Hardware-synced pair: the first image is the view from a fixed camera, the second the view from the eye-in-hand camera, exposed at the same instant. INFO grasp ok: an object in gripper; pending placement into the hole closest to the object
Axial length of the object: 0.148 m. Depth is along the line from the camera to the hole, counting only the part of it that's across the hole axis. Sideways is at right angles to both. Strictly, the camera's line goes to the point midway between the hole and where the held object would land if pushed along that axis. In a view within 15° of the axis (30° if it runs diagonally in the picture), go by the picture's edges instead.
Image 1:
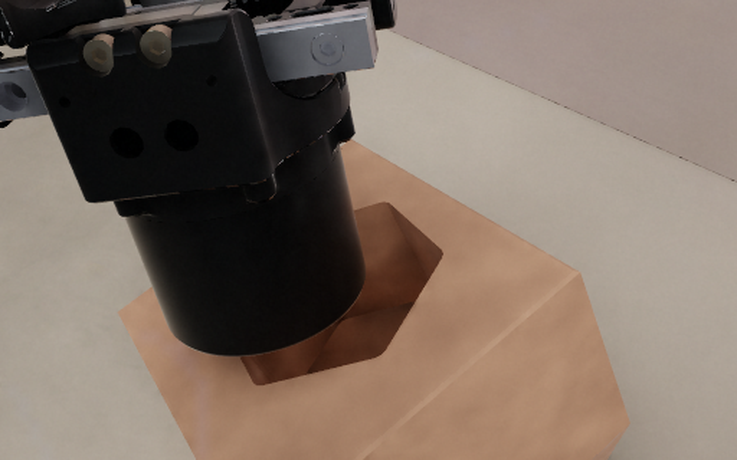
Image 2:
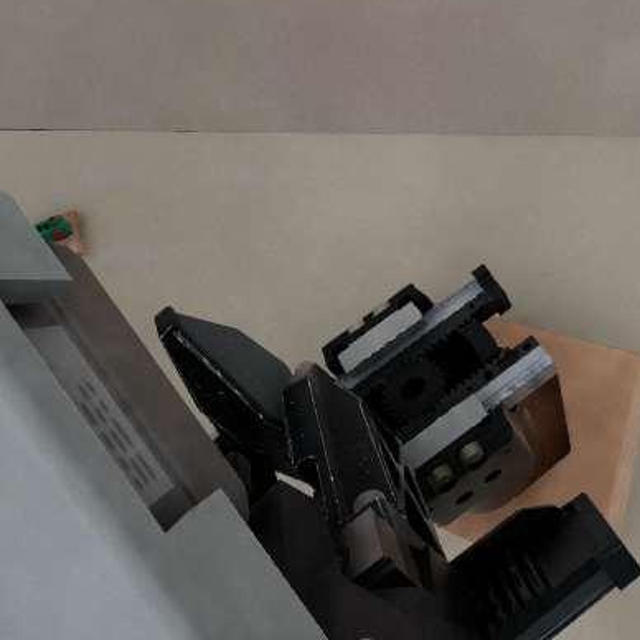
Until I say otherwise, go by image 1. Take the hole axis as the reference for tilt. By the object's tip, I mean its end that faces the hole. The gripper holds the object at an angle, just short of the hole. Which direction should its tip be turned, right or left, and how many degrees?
Right, 15 degrees
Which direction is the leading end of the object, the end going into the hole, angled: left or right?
left
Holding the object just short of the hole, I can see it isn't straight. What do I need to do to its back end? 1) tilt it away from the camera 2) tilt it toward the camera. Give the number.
2
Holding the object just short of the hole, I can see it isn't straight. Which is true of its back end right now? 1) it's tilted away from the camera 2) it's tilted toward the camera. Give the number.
1
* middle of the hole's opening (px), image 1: [326, 285]
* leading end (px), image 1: [268, 293]
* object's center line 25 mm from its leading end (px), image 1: [241, 204]
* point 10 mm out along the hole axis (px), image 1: [309, 258]
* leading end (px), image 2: [476, 446]
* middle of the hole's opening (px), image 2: [499, 418]
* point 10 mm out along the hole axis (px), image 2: [491, 418]
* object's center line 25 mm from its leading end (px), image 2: [456, 428]
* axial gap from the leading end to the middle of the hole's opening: 6.2 mm
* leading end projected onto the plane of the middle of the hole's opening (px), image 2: [481, 446]
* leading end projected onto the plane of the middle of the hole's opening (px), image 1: [279, 309]
